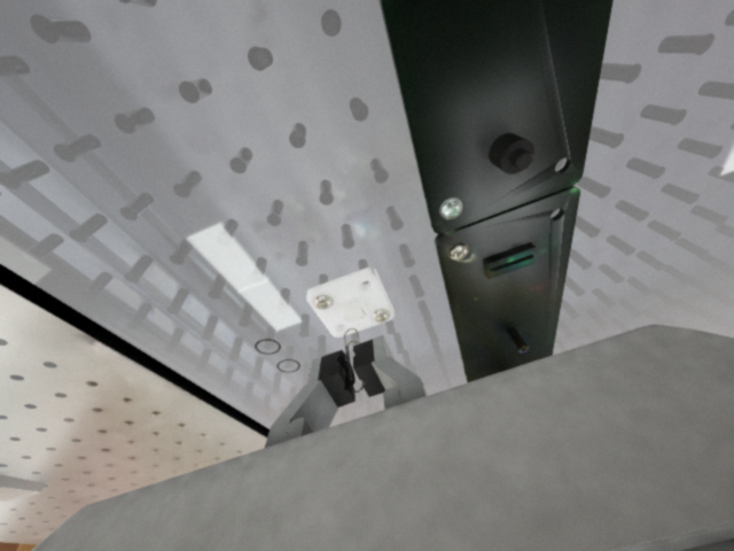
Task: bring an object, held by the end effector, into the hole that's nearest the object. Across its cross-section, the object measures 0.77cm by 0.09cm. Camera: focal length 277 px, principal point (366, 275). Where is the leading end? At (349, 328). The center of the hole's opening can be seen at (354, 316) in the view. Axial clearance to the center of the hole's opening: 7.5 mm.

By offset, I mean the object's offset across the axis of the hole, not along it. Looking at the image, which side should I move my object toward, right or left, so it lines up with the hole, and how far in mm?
Right, 3 mm

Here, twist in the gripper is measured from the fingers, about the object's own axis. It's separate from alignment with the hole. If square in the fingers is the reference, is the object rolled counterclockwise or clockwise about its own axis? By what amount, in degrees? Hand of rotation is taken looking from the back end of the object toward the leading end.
Unclear from this view: somewhere between 10.0° clockwise and 18.0° counterclockwise. A closer look or another angle would help.

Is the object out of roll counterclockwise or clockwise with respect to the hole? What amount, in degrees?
Unclear from this view: probably between 9.0° clockwise and 19.0° counterclockwise. I'd look again from closer, or from another side.

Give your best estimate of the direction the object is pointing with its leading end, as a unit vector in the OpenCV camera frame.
[-0.16, -0.65, 0.75]

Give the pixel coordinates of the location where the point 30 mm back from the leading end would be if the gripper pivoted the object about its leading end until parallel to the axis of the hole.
(355, 381)

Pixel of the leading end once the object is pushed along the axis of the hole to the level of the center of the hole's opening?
(348, 317)

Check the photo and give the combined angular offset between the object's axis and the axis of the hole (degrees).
1.9°
